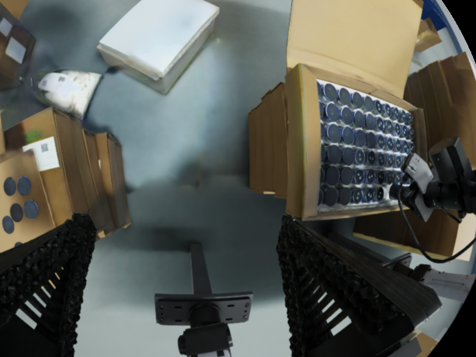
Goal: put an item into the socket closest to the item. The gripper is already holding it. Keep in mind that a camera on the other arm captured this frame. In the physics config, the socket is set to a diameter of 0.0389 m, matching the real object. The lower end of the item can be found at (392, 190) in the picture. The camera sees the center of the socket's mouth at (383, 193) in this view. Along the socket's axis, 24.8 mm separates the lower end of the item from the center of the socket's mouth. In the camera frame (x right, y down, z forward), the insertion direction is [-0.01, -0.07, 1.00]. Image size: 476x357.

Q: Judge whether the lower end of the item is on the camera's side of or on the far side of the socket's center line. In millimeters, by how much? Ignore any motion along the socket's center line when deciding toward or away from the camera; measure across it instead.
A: Can't tell exactly from this view: probably between 1.0 mm to the far side and 23.0 mm to the far side. A closer look or another angle would help.

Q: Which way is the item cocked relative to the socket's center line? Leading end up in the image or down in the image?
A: up

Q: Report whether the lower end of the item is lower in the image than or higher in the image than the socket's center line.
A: higher

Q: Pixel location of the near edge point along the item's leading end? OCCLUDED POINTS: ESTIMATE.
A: (389, 189)

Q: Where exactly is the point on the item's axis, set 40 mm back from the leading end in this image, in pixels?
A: (403, 193)

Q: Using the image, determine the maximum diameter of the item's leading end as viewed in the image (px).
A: 15 px

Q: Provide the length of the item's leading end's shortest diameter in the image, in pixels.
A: 7 px

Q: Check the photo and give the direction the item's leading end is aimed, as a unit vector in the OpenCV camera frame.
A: [0.02, -0.17, 0.99]

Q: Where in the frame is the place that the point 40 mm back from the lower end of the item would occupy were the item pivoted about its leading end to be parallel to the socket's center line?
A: (404, 192)

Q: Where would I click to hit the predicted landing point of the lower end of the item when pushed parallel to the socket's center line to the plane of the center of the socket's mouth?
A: (386, 189)

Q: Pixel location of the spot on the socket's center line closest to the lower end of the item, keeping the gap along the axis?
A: (390, 194)
